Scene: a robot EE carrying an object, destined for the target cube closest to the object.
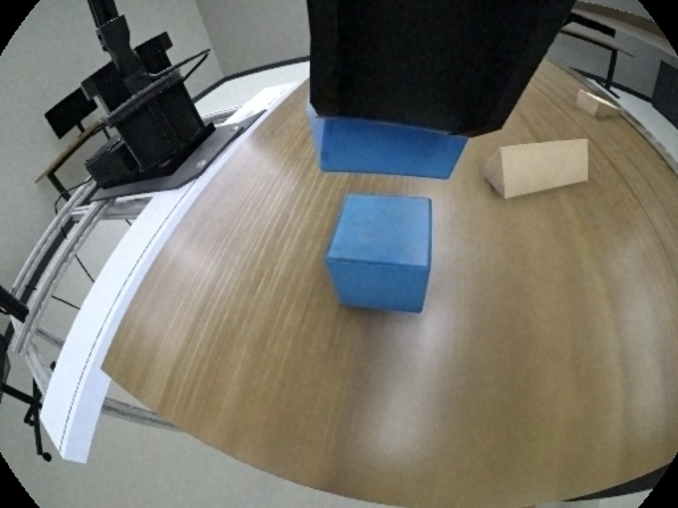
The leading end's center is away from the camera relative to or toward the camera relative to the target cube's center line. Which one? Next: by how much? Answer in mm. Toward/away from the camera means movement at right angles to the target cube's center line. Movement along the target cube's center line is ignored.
toward, 1.5 mm

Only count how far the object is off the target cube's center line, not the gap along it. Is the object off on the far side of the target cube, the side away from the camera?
No

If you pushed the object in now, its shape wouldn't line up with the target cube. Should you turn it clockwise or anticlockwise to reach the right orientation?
Turn it clockwise.

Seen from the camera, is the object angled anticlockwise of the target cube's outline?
Yes

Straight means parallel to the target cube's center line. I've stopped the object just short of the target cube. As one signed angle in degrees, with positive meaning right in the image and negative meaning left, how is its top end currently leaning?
19°
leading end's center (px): [371, 138]
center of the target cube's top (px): [382, 224]
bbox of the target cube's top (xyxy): [322, 192, 432, 269]
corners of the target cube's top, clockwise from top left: [344, 192], [432, 195], [431, 269], [322, 260]
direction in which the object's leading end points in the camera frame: [-0.15, 0.59, 0.79]

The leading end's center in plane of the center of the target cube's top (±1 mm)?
no
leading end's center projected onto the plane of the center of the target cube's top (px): [381, 228]
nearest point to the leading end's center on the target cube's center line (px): [372, 135]
